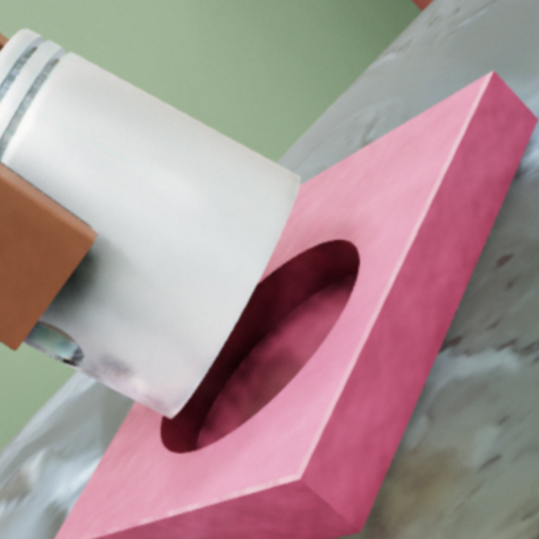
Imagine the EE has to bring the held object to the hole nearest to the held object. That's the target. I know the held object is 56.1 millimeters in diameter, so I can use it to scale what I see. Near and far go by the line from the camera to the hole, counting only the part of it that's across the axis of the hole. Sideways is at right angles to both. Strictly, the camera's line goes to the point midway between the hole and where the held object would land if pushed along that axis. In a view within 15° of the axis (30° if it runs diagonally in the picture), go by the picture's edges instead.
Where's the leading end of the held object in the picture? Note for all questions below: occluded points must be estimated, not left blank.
(232, 297)
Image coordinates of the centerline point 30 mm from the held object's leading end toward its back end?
(103, 229)
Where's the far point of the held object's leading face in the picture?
(225, 284)
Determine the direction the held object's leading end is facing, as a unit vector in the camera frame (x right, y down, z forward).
[0.88, 0.46, 0.08]
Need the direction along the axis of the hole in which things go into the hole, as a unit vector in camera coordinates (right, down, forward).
[0.72, 0.62, 0.29]
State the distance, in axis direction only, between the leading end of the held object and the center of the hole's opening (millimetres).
9.8 mm
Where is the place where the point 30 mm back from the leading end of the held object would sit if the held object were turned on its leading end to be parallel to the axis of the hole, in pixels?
(126, 200)
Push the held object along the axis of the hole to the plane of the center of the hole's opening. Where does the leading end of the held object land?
(265, 328)
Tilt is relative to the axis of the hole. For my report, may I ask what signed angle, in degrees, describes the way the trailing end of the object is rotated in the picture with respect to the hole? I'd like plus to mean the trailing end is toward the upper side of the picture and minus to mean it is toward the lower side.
-14°
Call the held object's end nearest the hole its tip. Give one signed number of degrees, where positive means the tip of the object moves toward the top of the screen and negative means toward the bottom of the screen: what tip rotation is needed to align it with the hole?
-14
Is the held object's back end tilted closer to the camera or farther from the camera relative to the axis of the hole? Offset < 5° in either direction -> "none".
farther
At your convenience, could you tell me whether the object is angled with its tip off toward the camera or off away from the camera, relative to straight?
Toward
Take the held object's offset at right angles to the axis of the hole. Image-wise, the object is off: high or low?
High
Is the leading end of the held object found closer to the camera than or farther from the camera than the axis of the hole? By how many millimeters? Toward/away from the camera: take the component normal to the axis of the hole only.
farther, 2.1 mm
